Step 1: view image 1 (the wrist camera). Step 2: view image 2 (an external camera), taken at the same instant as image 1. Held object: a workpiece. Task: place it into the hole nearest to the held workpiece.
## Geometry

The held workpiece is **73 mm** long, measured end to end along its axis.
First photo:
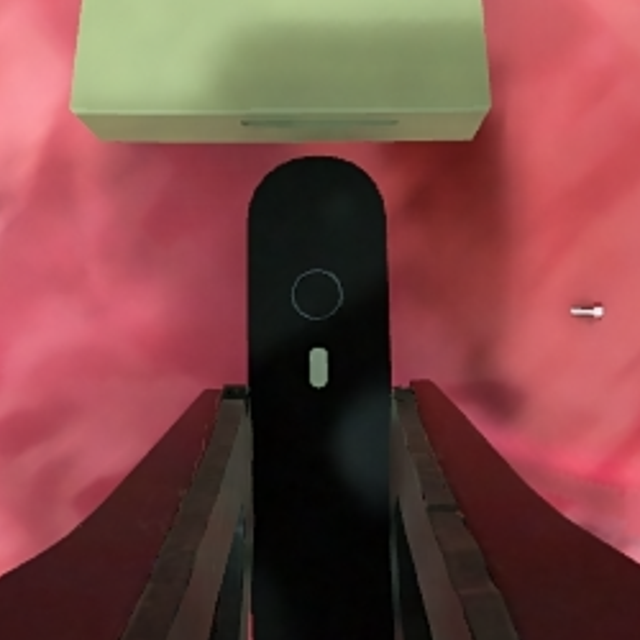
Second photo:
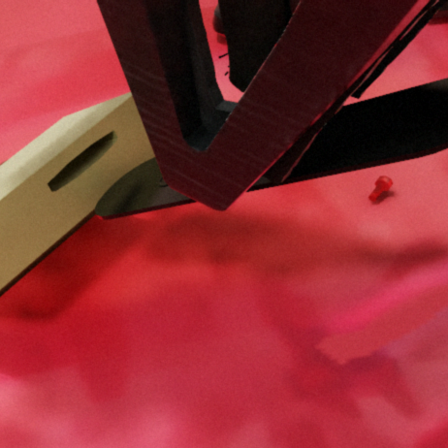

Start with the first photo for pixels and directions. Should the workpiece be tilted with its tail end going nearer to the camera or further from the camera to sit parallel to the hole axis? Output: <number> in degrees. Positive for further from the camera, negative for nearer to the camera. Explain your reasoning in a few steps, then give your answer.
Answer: If it were straight, the workpiece would be seen about 75° from end-on
It's seen about 76° from end-on
Its tail end leans 76 - 75 = 1° further from the camera, so its leading end points nearer to the camera
Answer: -1

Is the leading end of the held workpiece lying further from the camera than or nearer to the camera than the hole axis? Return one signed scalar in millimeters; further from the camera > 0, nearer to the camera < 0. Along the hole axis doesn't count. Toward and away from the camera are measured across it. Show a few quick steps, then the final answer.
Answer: The first photo: leading end at (314, 156), hole at (319, 123)
The second photo: leading end at (107, 193), hole at (84, 161)
Let g be the gap along the axis, d the offset away from the first photo's camera, and s the offset to the right in the first photo
s ≈ -0.6 mm
In the first photo it looks 4.2 mm out along the axis: 0.95 g + 0.3 d = 4.2
In the second photo it looks 6.7 mm across the axis (down is positive): 0.96 d - 0.29 s = 6.7
Solving: g = 2.3 mm, d = 6.8 mm
Answer: 6.8

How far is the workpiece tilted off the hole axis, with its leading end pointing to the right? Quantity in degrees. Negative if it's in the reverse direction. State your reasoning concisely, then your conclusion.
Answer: Leading end at (314, 156)
50 mm back along its center line: (322, 551)
If it were straight, that would be at (315, 552)
The difference has a component of 7.3 px to the right
At about 8.38 px/mm, that's 7.3 / 8.38 = 0.9 mm
Its tail end leans asin(0.9 / 50) = 1° that way, so its leading end points to the left
Answer: -1
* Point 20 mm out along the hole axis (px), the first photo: (320, 289)
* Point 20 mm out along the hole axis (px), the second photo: (158, 138)
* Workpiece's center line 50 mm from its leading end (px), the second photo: (342, 138)
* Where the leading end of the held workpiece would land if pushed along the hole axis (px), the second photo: (99, 195)
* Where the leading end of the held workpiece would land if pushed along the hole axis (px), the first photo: (314, 139)

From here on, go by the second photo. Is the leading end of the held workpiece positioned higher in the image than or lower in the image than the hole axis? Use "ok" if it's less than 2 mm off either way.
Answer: Lower
